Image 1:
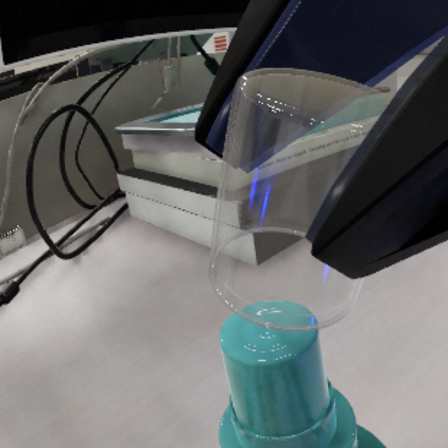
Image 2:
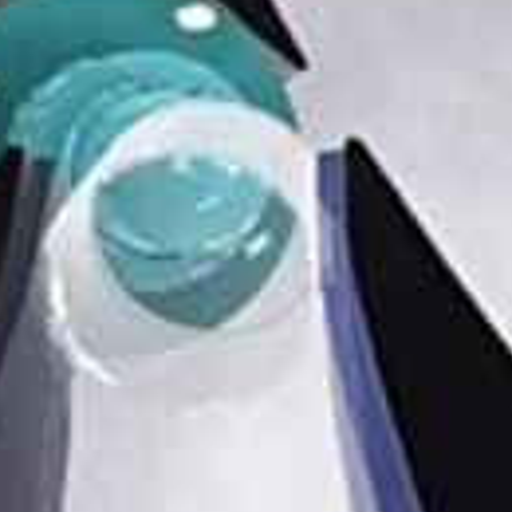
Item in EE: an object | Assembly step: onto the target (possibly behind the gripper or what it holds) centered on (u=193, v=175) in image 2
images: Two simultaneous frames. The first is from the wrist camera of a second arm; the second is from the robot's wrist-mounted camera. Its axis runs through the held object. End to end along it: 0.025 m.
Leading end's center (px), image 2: x=210, y=220
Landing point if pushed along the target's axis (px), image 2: x=193, y=216
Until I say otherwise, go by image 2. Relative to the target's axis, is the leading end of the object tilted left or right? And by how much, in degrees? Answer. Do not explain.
16° right
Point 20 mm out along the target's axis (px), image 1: x=249, y=193
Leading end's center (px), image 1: x=284, y=274
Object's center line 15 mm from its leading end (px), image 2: x=194, y=257
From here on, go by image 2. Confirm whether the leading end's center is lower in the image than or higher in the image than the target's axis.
Lower
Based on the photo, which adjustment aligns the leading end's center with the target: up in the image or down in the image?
Up
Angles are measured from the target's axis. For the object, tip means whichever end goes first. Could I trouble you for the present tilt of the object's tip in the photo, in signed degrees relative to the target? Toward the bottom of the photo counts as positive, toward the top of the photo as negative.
-8°
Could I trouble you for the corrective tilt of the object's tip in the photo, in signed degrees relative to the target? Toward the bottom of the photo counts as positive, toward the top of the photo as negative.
+8°
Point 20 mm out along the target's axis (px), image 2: x=244, y=182
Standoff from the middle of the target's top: 7.4 mm
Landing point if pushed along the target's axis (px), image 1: x=289, y=317
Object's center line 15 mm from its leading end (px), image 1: x=307, y=175
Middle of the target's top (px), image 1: x=267, y=327
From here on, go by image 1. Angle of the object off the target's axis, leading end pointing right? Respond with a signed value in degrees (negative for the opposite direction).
-14
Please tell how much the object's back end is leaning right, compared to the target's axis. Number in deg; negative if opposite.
14
